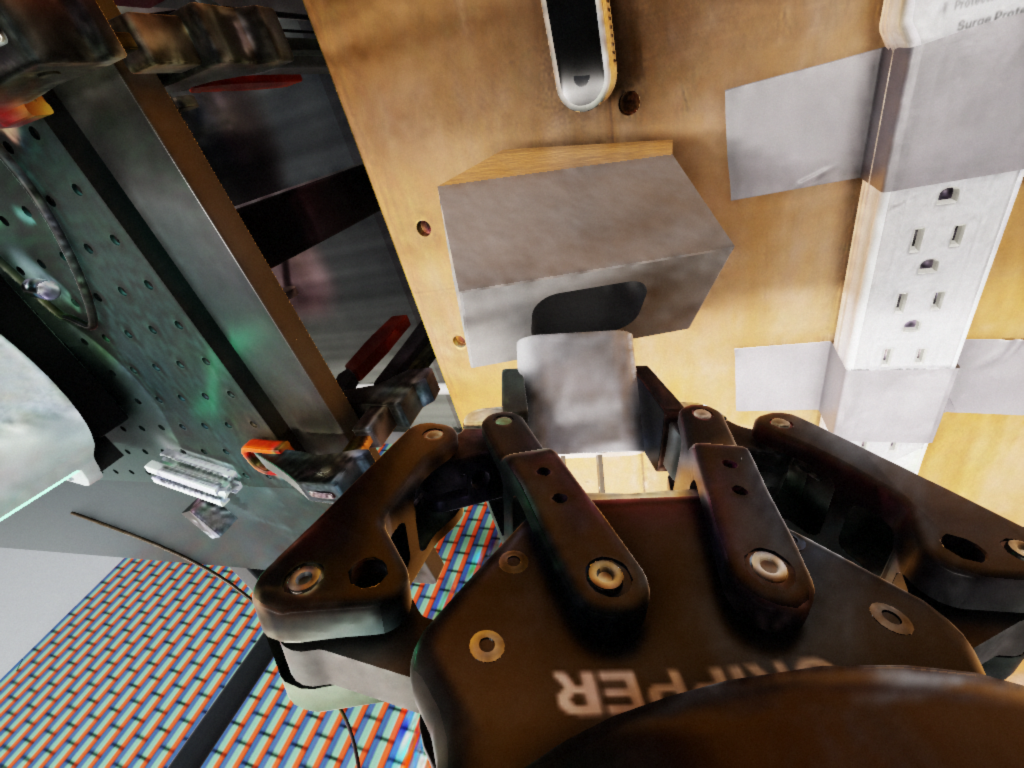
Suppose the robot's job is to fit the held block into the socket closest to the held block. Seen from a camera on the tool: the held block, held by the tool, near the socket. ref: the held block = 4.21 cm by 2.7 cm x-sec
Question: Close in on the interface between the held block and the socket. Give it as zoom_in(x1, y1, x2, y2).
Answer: zoom_in(400, 200, 760, 560)
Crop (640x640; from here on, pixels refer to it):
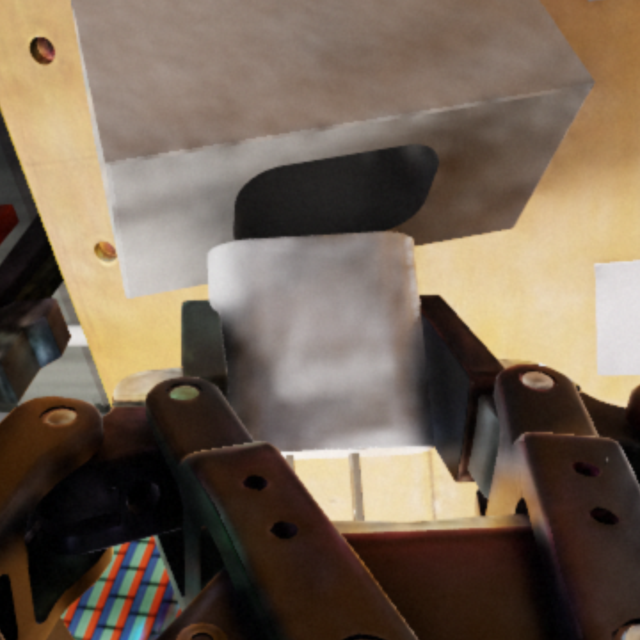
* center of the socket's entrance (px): (334, 201)
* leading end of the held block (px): (308, 256)
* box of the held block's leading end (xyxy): [207, 231, 413, 277]
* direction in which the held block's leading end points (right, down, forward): [-0.03, -0.97, 0.22]
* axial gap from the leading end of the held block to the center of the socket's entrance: 7.7 mm
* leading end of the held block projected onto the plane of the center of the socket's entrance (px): (298, 228)
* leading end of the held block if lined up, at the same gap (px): (345, 230)
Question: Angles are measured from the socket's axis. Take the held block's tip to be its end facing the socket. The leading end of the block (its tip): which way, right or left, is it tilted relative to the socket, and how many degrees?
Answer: Right, 15°
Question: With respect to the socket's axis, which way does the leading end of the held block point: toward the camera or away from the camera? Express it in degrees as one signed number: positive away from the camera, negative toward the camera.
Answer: -14
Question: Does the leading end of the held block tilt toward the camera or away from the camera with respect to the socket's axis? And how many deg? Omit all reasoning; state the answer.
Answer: toward, 14 degrees
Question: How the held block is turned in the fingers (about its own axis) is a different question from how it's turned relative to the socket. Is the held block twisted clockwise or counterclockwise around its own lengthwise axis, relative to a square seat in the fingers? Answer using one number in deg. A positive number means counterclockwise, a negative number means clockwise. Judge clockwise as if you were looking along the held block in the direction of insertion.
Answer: +6
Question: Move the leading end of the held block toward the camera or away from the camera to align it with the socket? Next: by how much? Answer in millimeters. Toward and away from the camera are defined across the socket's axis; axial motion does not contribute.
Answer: toward, 4.2 mm
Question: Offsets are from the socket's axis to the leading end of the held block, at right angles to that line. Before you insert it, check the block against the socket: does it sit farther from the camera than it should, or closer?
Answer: Farther
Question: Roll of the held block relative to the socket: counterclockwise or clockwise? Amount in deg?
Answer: counterclockwise, 6 degrees
